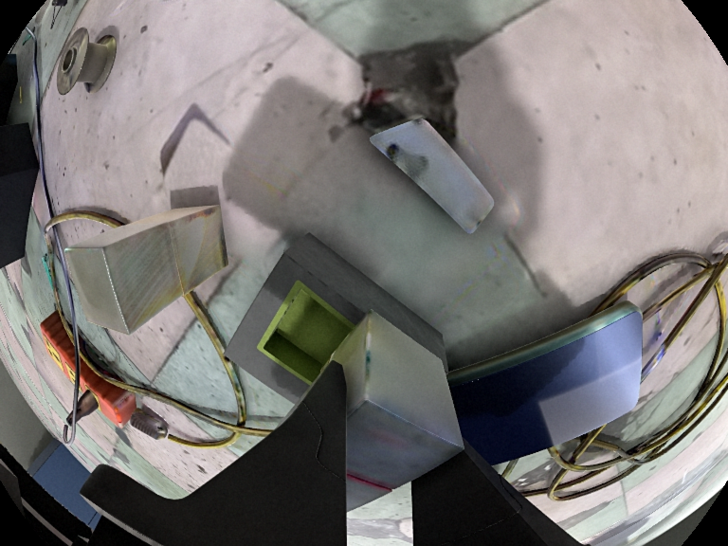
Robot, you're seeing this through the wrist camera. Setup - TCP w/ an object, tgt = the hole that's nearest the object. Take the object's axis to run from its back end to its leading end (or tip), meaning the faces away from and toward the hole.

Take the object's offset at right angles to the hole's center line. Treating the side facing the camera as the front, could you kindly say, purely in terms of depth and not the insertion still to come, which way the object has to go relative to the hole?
Toward the back

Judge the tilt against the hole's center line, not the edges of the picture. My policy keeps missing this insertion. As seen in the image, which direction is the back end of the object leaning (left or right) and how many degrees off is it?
Right, 5 degrees

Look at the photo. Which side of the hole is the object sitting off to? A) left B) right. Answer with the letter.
B

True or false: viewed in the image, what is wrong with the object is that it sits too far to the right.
True

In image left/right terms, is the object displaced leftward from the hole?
No
